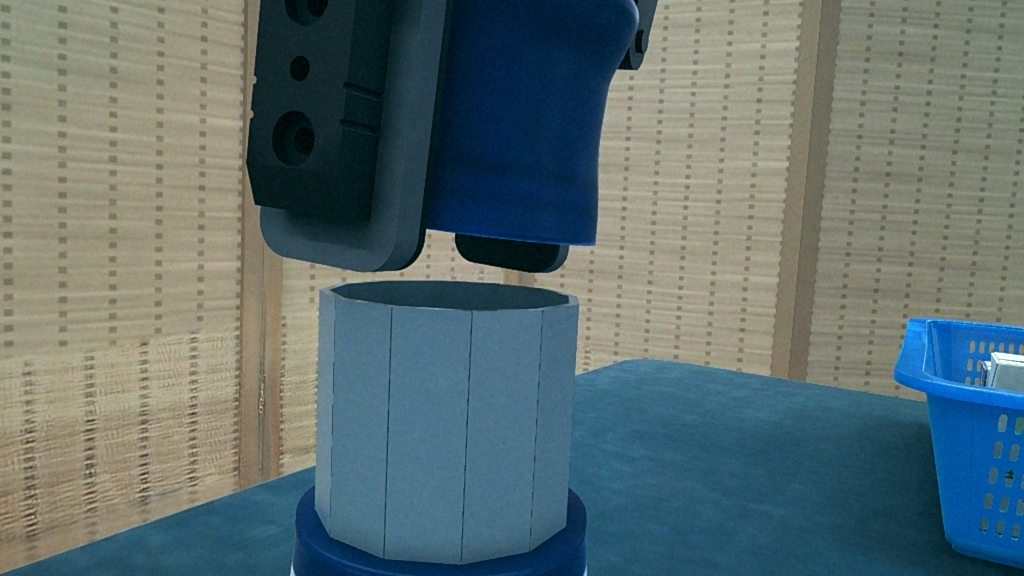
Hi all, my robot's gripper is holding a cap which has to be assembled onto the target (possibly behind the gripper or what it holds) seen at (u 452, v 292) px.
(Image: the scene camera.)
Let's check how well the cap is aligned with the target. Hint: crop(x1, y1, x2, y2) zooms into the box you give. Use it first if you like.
crop(260, 40, 680, 460)
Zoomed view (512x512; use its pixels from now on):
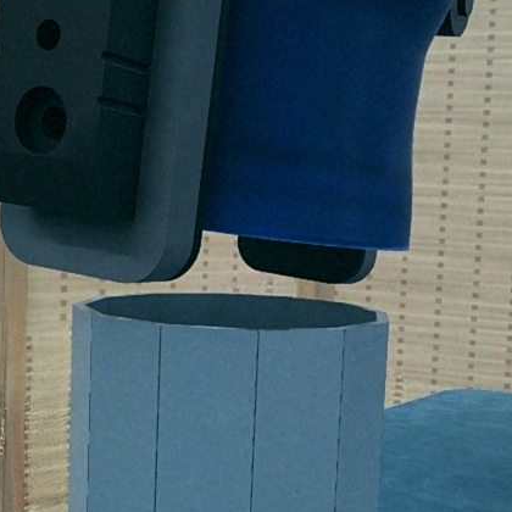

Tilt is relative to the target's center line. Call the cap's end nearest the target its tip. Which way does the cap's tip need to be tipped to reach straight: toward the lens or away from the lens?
Toward the lens, by 1.5°.

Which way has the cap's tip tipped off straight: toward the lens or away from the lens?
Away from the lens, by 1.5°.

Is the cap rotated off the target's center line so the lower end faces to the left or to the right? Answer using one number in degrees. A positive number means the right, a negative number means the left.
-4.8

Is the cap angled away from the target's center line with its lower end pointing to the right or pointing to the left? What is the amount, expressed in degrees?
left, 4.8°

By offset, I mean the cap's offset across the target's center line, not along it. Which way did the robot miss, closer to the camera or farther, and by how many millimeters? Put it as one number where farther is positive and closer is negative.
+5 mm

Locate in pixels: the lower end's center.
(234, 225)

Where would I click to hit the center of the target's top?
(235, 308)

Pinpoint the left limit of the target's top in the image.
(75, 301)

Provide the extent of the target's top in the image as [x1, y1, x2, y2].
[75, 292, 389, 330]

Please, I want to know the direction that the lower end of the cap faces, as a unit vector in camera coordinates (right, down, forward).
[-0.13, 0.98, 0.12]

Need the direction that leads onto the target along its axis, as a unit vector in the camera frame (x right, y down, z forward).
[-0.05, 0.99, 0.10]

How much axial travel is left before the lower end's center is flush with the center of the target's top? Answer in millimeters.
11 mm

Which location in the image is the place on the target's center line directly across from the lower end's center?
(238, 225)

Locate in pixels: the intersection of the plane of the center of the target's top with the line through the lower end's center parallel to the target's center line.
(231, 303)
